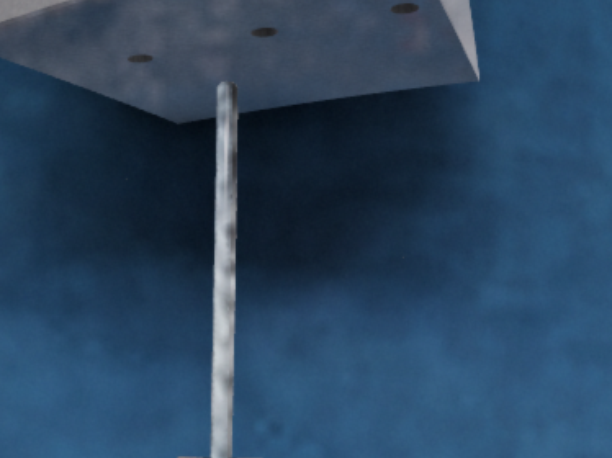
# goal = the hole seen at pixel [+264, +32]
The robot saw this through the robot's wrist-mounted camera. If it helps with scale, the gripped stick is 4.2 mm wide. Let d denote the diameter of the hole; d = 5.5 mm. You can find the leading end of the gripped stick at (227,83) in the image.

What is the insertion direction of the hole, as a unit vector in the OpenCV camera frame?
[-0.06, -1.00, -0.04]
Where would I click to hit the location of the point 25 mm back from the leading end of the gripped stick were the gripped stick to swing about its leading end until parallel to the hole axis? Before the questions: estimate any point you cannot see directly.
(235,200)
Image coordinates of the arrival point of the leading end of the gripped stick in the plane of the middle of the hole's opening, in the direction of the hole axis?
(225,47)
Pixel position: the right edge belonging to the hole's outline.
(278,31)
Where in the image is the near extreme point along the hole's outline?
(264,27)
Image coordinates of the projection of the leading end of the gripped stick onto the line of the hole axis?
(267,69)
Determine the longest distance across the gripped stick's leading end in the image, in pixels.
20
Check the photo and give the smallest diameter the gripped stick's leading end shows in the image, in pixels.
7
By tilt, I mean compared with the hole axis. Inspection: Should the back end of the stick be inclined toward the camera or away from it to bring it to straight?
The back end should be inclined 4° away from the camera.
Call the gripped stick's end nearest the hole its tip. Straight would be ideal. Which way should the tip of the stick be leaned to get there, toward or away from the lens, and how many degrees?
Toward the lens, 4°
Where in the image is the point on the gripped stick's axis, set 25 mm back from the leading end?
(225,199)
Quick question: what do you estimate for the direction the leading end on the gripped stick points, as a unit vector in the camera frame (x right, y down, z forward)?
[0.02, -1.00, 0.01]
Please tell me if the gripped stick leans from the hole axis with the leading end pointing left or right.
right
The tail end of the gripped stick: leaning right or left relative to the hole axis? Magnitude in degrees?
4° left
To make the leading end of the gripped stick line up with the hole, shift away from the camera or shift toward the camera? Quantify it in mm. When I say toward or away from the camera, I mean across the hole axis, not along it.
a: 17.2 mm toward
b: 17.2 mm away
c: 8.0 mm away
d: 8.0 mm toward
d
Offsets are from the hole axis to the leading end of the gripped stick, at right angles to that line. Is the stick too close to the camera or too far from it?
Too far
